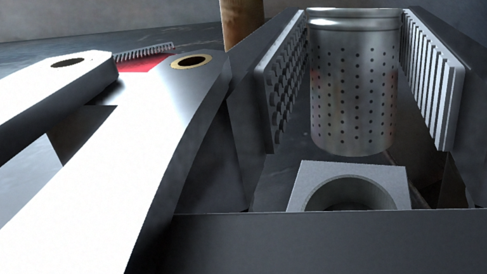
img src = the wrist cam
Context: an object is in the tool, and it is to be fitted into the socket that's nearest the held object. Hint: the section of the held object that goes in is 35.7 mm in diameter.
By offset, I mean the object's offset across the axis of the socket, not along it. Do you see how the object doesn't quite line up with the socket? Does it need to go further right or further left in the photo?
It needs to go further left.
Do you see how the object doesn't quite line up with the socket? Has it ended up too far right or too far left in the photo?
It's ended up too far right.
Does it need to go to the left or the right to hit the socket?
left
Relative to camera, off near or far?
Far
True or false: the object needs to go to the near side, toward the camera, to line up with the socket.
True
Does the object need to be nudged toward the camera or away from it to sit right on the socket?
Toward it
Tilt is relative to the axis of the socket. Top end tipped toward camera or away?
away
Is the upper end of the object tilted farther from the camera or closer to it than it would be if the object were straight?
farther
